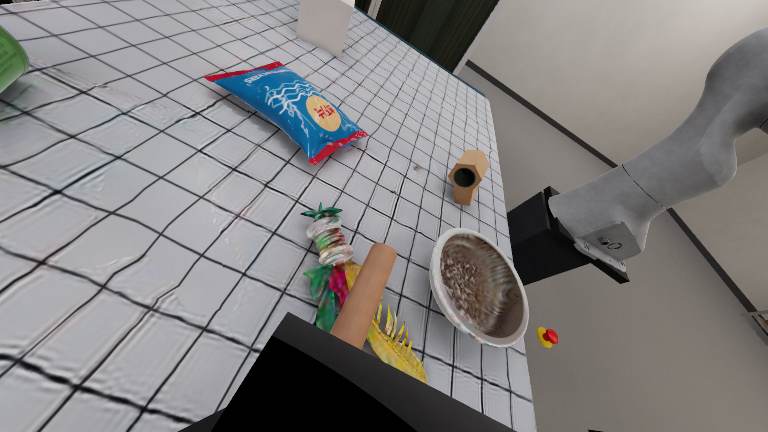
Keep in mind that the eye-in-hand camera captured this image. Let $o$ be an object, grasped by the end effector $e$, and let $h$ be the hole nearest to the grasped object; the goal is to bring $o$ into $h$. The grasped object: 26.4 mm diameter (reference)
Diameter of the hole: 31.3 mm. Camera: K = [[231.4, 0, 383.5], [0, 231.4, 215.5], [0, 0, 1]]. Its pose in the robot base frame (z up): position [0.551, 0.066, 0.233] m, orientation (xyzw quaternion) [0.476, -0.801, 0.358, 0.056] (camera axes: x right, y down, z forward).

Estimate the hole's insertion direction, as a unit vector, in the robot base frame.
[0.34, -0.94, 0.00]

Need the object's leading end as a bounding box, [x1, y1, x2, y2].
[371, 242, 397, 259]

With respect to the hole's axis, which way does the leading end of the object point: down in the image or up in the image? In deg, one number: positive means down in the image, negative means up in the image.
-8.0

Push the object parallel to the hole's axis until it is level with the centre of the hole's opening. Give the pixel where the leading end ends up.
(450, 163)

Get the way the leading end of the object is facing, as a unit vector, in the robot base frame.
[0.53, -0.85, 0.04]

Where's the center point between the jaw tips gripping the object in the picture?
(315, 412)

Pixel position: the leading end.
(384, 251)

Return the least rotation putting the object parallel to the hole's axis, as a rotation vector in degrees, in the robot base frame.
[2, 1, -12]

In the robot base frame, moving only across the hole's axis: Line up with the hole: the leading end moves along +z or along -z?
-z

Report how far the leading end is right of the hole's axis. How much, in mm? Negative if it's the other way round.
-25.8

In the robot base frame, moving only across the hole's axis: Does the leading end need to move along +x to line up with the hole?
No

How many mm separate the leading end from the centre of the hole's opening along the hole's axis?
Can't tell exactly at this size: about 200 to 240 mm. A closer look would settle it.

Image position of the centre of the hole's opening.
(464, 177)

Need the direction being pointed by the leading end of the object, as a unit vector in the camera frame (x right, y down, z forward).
[0.34, -0.69, 0.63]

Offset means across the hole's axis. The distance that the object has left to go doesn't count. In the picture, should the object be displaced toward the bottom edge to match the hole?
Yes

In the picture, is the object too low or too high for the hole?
It's too high in the picture.

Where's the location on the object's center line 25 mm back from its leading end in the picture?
(374, 273)
